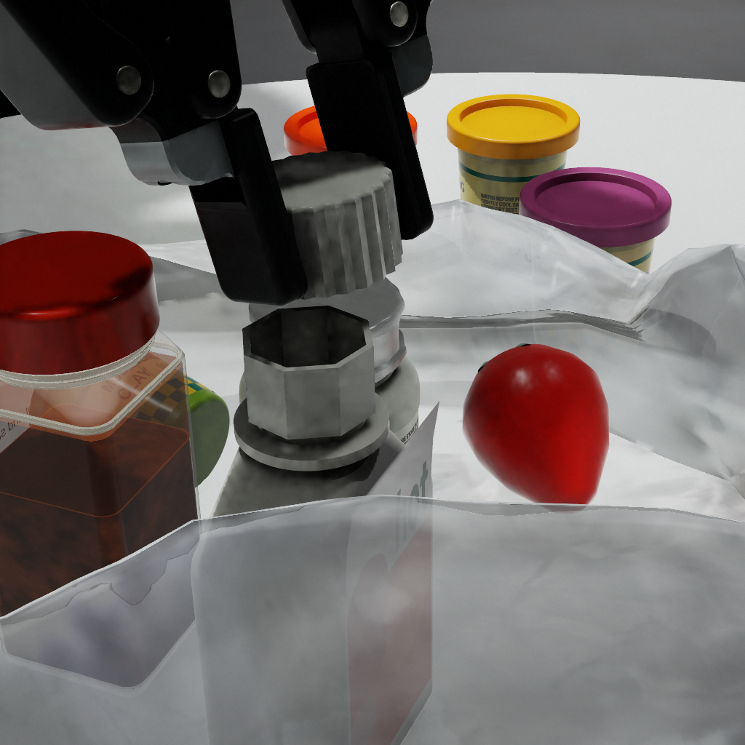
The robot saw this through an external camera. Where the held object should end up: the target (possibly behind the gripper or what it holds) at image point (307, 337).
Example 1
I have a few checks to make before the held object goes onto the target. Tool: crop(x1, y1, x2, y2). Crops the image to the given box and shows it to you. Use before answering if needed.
crop(110, 90, 430, 410)
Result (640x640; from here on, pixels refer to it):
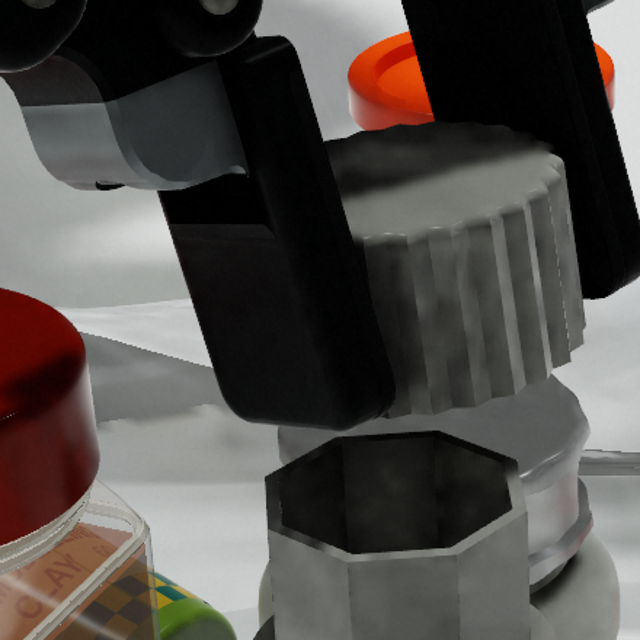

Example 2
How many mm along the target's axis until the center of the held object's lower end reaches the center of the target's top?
8.4 mm

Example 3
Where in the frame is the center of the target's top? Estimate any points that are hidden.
[395, 493]

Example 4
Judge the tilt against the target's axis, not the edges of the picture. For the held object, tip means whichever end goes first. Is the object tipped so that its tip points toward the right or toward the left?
Its tip points toward the right.

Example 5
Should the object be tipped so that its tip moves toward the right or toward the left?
Its tip should move toward the left.

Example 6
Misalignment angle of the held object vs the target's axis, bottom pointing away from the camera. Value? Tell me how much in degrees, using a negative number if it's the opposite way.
-2.6

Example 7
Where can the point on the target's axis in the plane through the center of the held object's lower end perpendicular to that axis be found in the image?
[392, 419]

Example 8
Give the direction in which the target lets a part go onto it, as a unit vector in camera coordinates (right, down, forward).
[0.02, 0.86, 0.51]

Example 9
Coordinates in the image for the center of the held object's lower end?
[427, 347]

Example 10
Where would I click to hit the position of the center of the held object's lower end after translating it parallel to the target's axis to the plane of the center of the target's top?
[430, 419]

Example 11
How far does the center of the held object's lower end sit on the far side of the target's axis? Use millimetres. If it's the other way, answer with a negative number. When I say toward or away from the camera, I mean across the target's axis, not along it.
15.6

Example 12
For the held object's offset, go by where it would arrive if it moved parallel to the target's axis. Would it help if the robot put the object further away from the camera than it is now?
No

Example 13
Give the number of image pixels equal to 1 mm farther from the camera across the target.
4.9

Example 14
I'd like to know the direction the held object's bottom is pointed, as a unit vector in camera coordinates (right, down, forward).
[0.12, 0.87, 0.47]

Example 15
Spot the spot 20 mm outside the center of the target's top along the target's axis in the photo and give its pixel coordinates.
[386, 312]
